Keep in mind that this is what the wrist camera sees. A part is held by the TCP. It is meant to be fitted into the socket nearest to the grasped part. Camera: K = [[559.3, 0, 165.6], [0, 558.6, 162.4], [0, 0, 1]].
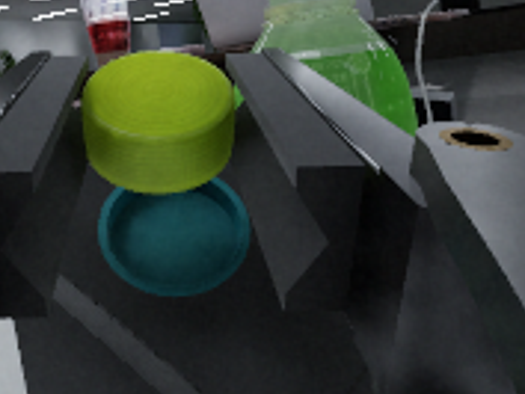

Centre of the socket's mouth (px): (174,225)
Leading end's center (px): (159,140)
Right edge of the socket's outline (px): (241,226)
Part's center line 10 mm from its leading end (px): (158,101)
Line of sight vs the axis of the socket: 31.3 deg
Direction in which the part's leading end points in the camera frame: [0.01, 0.72, 0.69]
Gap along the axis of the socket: 31.1 mm
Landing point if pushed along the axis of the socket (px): (159,219)
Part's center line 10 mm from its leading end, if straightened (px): (159,107)
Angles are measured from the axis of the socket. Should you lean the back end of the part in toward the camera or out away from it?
toward
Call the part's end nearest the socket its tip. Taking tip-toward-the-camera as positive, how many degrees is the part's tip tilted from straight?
8.5 degrees
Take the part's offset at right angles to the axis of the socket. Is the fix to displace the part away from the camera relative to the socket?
No
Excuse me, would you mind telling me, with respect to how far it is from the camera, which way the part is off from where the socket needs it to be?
Too far from the camera
